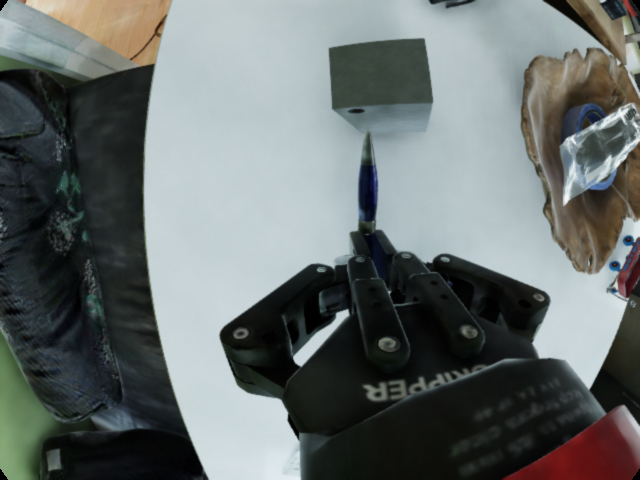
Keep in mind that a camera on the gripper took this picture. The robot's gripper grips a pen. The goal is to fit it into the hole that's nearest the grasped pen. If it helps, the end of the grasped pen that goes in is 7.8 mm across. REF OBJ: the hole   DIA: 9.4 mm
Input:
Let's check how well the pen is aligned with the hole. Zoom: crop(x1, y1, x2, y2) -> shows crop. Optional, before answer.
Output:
crop(320, 100, 420, 200)
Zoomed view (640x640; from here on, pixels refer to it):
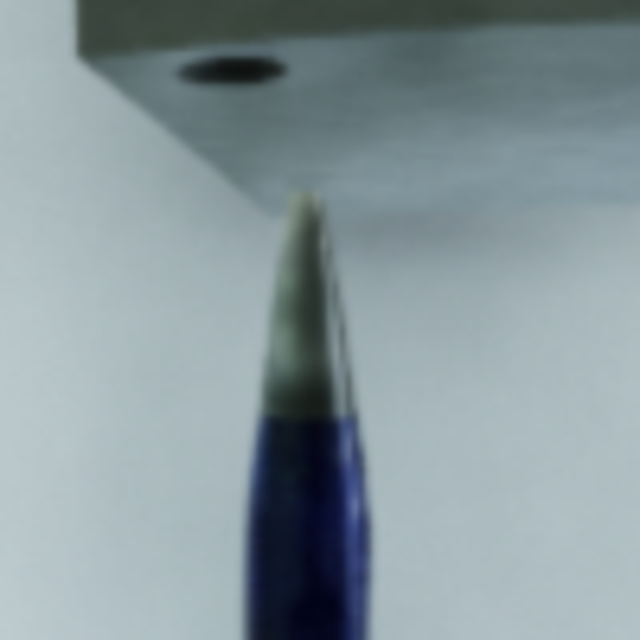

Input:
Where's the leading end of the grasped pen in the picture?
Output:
(304, 191)

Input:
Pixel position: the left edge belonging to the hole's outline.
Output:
(174, 74)

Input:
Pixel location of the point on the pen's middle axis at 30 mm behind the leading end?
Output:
(306, 534)

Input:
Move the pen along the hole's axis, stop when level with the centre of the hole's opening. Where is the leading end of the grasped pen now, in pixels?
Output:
(297, 74)

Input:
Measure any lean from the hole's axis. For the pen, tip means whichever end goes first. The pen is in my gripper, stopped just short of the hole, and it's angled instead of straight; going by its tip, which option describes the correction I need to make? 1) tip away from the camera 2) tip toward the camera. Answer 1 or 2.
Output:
1

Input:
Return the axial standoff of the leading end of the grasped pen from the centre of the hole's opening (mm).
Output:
10 mm

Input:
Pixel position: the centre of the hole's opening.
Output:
(231, 71)

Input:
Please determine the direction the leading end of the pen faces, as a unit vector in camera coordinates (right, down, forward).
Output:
[-0.05, -0.90, -0.43]

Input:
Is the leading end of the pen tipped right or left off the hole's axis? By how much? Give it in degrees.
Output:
Right, 2 deg
